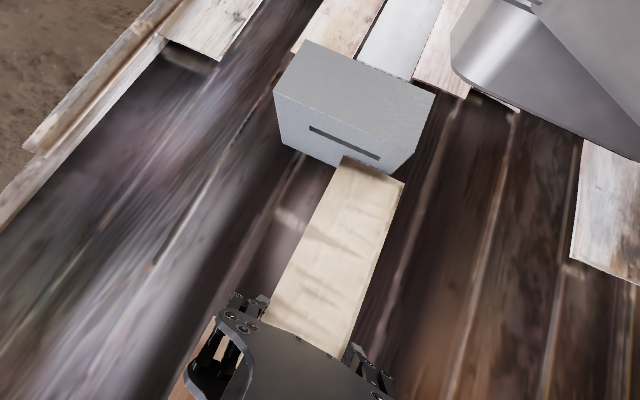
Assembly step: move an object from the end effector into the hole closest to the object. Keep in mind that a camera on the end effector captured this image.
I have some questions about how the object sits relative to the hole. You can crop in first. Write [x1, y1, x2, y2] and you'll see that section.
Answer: [220, 70, 550, 400]
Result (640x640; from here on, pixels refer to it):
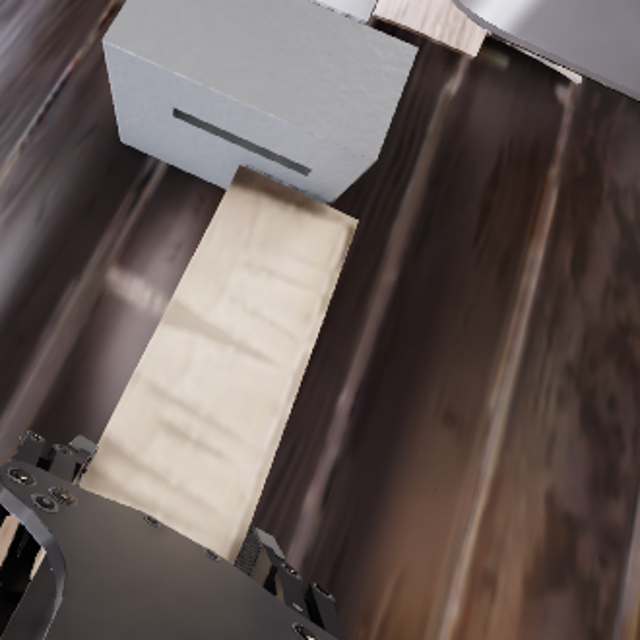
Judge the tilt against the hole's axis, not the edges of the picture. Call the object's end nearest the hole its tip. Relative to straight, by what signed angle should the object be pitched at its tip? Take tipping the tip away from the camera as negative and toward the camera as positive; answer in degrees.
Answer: +6°
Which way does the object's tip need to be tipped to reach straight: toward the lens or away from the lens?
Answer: Toward the lens, by 6°.
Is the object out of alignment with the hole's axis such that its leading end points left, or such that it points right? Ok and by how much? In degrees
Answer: 1° right
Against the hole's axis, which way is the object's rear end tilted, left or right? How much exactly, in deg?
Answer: 1° left
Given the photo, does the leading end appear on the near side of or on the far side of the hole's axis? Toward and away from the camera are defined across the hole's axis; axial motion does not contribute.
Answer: Far side
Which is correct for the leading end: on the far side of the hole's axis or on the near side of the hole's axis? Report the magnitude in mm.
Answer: 19.2 mm to the far side
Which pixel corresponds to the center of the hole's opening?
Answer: (241, 142)
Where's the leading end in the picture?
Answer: (298, 193)
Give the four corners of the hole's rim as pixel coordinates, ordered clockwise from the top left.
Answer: (173, 107), (312, 169), (307, 176), (173, 116)
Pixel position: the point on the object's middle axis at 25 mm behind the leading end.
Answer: (280, 234)
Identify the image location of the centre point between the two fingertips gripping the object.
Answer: (164, 504)
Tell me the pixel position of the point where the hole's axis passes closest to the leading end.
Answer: (239, 146)
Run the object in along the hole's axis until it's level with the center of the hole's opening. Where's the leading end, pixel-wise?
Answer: (299, 189)
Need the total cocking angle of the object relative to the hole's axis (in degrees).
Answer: 6
